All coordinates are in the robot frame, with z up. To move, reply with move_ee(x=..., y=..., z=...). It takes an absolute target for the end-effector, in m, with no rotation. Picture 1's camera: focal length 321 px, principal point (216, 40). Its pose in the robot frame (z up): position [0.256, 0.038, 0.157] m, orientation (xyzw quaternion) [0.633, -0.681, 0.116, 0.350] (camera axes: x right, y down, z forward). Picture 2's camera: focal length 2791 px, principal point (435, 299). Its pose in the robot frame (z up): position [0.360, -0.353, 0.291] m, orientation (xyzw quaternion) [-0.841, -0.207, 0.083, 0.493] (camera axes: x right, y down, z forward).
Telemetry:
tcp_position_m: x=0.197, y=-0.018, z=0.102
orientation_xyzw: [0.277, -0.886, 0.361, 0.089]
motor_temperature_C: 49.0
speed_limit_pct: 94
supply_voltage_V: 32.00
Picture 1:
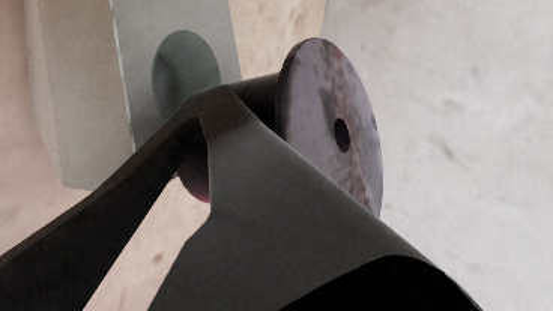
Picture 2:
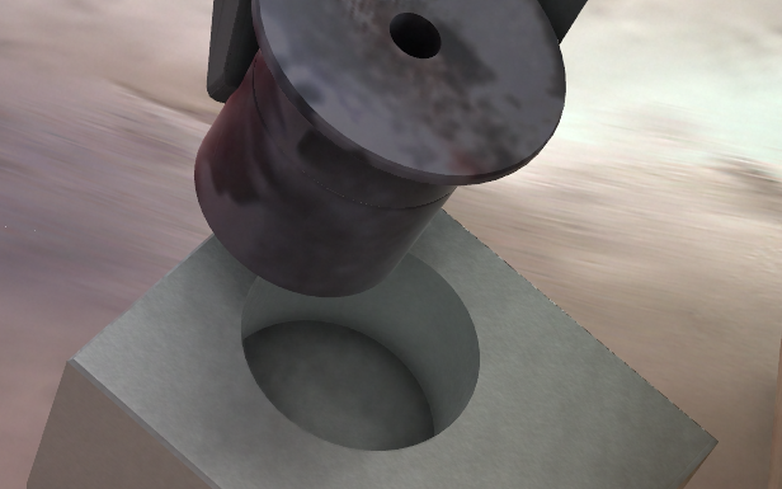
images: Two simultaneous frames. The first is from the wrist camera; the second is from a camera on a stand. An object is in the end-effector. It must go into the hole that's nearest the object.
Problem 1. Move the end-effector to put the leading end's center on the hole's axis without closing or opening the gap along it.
move_ee(x=0.214, y=-0.025, z=0.092)
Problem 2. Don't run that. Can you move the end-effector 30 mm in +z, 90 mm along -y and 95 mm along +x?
move_ee(x=0.292, y=-0.108, z=0.132)
